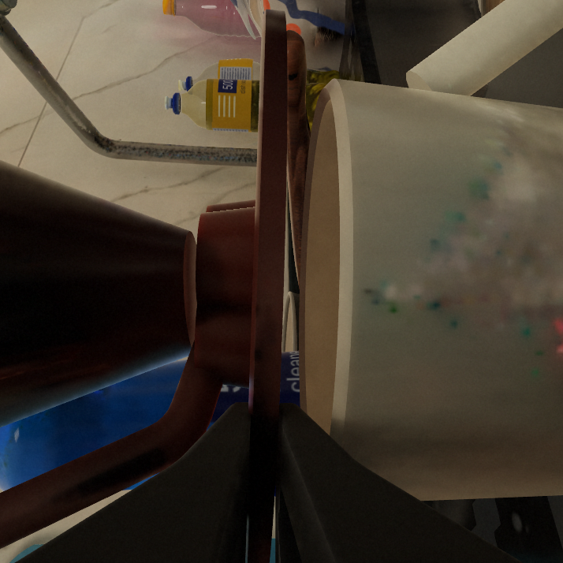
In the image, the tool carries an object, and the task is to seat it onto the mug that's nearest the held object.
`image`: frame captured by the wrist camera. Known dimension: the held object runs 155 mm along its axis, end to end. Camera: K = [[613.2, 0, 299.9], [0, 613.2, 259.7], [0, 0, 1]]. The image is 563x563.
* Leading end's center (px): (271, 289)
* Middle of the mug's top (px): (314, 288)
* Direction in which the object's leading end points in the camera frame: [1.00, 0.03, 0.07]
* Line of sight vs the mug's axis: 84°
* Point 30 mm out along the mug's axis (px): (172, 284)
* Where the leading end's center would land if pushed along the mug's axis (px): (304, 290)

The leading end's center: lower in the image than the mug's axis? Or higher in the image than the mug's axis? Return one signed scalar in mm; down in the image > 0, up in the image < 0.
0

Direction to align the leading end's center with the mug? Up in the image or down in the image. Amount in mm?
0 mm

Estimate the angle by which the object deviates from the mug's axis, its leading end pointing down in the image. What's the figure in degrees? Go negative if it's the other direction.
0

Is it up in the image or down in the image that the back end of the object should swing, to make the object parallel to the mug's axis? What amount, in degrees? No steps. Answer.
0°

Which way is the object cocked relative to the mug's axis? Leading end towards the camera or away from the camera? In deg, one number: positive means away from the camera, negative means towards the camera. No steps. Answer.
0

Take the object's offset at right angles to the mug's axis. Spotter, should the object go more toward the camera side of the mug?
Yes

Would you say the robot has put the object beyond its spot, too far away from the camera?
Yes
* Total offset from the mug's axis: 28 mm
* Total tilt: 0°
